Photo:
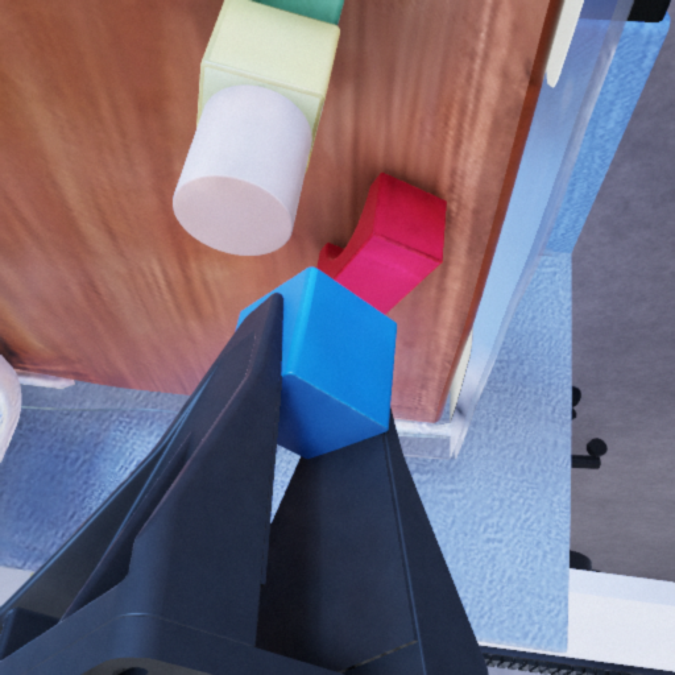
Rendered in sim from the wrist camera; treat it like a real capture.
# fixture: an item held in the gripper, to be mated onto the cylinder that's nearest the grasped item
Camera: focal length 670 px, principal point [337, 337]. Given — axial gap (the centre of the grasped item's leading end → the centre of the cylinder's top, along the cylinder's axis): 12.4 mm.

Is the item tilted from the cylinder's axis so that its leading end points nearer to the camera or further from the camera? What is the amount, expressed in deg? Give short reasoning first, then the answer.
If it were straight, the item would be seen about 59° from end-on
It's seen about 54° from end-on
Its tail end leans 59 - 54 = 5° nearer to the camera, so its leading end points further from the camera
=> further, 5°
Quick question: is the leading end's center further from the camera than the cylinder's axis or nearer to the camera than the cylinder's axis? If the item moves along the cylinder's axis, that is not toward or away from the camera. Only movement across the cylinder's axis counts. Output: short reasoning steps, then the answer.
Leading end at [318, 318], cylinder at [232, 219]
Gap along the axis ≈ 12.4 mm
Pushed straight on, it lands at [325, 278]
Its miss has a component of 35.9 px further from the camera
Scale that way ≈ 2.42 px/mm
Offset = 35.9 / 2.42 = 14.8 mm
=> further
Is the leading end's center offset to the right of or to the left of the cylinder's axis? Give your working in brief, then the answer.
Leading end at [318, 318], cylinder at [232, 219]
Gap along the axis ≈ 12.4 mm
Pushed straight on, it lands at [325, 278]
Its miss has a component of 103.3 px to the right
Scale that way ≈ 4.08 px/mm
Offset = 103.3 / 4.08 = 25.3 mm
=> right
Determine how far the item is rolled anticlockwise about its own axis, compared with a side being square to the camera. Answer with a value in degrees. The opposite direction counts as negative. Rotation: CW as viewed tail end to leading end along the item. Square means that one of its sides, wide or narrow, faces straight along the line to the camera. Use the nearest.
-35
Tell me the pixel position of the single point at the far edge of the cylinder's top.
[228, 254]
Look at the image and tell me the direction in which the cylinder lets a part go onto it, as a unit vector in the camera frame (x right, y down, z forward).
[0.14, -0.85, 0.50]
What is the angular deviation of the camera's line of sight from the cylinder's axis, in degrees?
52°
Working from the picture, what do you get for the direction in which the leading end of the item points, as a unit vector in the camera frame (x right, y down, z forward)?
[0.12, -0.81, 0.57]
